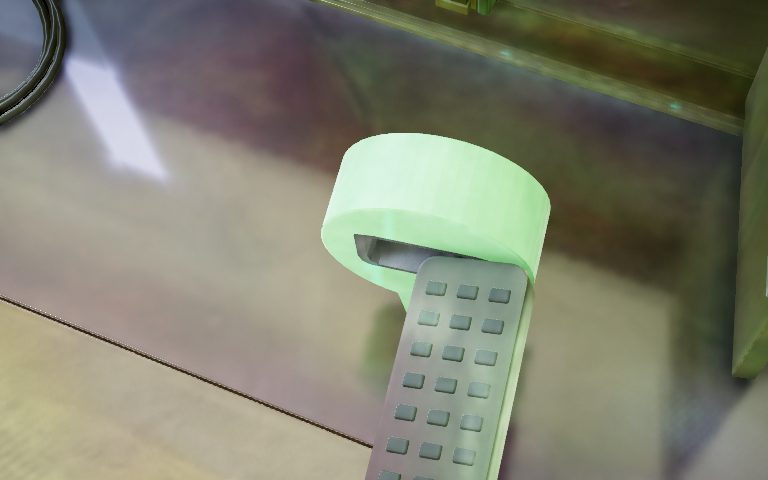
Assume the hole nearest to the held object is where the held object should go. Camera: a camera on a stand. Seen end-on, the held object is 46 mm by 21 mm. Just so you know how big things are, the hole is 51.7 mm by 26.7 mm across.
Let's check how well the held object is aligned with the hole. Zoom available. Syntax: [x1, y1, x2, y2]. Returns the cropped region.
[340, 60, 760, 480]
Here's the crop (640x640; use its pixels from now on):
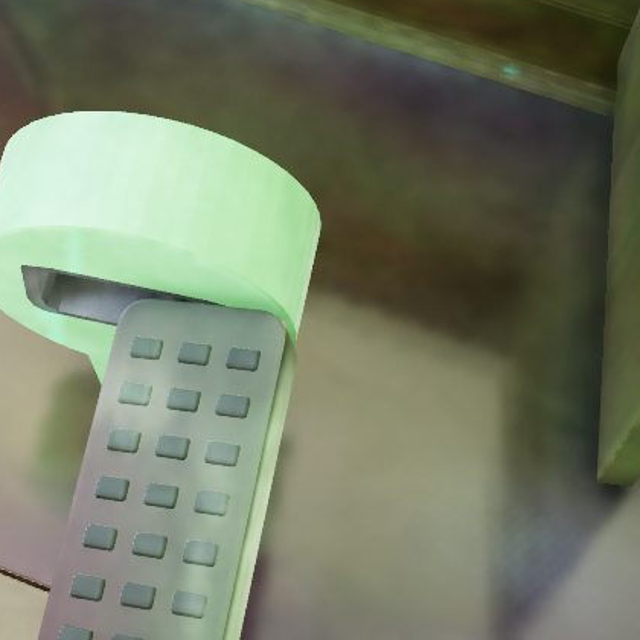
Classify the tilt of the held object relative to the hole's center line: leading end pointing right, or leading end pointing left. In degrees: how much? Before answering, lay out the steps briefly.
Leading end at (213, 317)
50 mm back along its center line: (173, 494)
If it were straight, that would be at (171, 494)
The difference has a component of 1.9 px right
At about 3.96 px/mm, that's 1.9 / 3.96 = 0.5 mm
Its rear end leans asin(0.5 / 50) = 1° that way, so its leading end points left
So: Left, 1 degree
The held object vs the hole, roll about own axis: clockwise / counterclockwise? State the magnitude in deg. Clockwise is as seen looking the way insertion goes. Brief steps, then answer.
Across its leading end, its midline runs from (143, 310) to (286, 325)
Matched to the hole, that would run from (141, 303) to (287, 332)
So it's rolled about 13° counterclockwise
So: Counterclockwise, 13 degrees
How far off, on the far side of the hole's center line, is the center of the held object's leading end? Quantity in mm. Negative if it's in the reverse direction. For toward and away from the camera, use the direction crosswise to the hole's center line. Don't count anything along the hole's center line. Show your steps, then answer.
Leading end at (213, 317), hole at (131, 307)
Gap along the axis ≈ 1.7 mm
Pushed straight in, it lands at (215, 311)
Its miss has a component of 16.5 px toward the camera
Scale that way ≈ 1.43 px/mm
Offset = 16.5 / 1.43 = 11.5 mm
So: -11.5
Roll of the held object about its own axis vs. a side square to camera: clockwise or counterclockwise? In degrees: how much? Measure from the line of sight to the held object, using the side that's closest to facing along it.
Counterclockwise, 17 degrees
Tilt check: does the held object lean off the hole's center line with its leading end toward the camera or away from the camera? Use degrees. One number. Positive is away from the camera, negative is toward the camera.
1
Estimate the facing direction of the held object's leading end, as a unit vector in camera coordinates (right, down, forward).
[0.24, -0.89, 0.40]
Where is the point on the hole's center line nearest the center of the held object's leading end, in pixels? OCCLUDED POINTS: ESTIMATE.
(129, 313)
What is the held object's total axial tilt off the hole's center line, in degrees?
1 degree
